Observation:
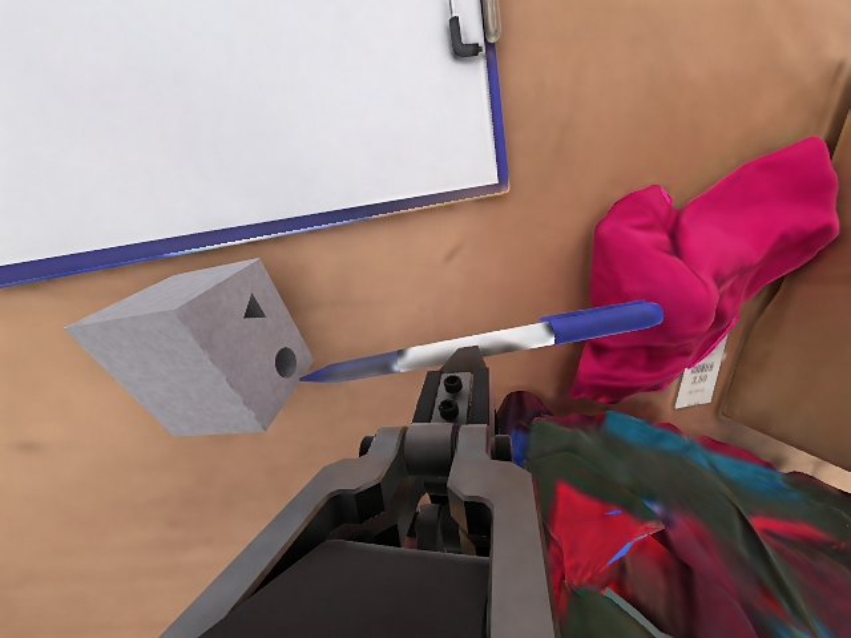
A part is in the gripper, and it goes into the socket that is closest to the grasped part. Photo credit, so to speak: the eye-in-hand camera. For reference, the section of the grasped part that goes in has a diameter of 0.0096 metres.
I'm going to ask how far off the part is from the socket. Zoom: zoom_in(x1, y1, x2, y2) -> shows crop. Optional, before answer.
zoom_in(240, 280, 380, 420)
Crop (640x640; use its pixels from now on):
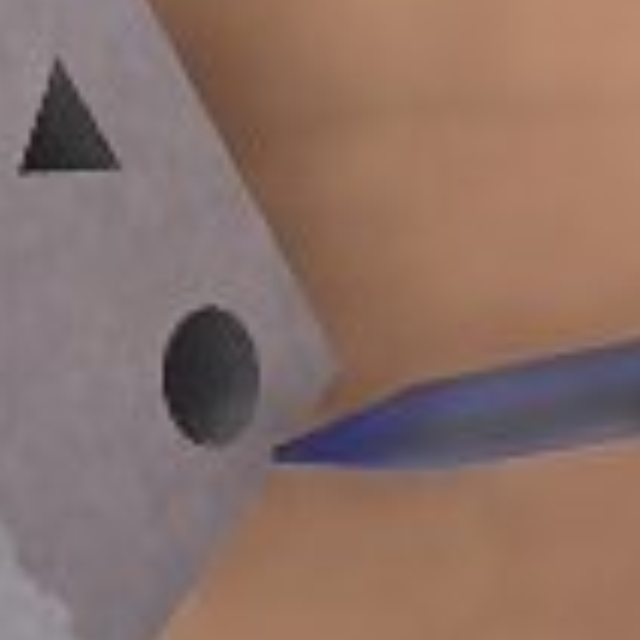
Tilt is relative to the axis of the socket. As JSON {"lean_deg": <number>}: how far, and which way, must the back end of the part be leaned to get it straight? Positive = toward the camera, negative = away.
{"lean_deg": 7}
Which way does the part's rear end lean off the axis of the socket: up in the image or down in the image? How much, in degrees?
Up, 5 degrees
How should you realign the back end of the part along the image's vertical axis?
Tilt it down
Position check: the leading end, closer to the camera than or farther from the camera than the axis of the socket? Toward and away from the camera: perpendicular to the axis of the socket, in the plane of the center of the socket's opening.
Farther
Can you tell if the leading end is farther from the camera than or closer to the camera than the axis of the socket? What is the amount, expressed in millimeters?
Farther, 2.2 mm
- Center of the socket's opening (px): [213, 377]
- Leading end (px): [274, 455]
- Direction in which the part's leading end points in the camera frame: [-0.98, 0.19, 0.08]
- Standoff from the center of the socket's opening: 5.1 mm
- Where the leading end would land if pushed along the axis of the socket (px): [231, 459]
